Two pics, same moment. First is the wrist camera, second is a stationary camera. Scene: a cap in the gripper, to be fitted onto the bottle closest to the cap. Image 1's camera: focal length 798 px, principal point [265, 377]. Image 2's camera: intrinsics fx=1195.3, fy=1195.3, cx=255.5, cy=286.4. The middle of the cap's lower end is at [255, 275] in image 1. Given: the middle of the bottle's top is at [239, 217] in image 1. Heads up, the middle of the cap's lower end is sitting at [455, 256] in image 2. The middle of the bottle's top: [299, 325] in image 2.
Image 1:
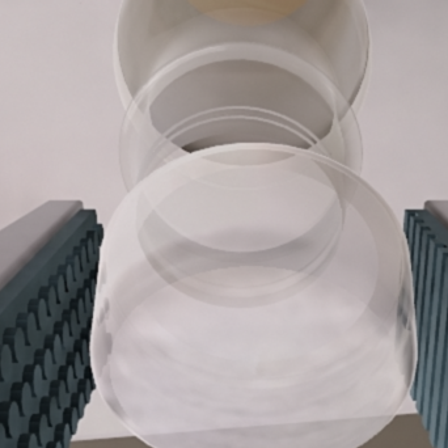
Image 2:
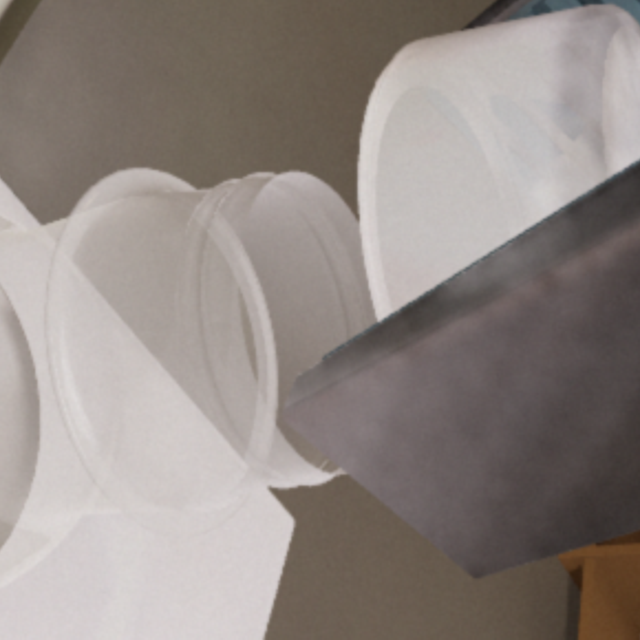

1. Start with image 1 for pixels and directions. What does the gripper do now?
Shift the cap 2 mm left and 3 mm away from the camera. Then guide it straight on.
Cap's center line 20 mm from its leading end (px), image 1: [253, 378]
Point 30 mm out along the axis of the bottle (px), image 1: [236, 345]
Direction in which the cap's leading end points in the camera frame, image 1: [0.00, -0.72, 0.69]
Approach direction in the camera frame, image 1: [-0.01, -0.70, 0.71]
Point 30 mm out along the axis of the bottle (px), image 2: [574, 273]
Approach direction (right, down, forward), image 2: [-0.83, 0.18, 0.52]
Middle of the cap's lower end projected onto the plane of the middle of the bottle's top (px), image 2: [294, 290]
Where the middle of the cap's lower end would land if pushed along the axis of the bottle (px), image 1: [255, 201]
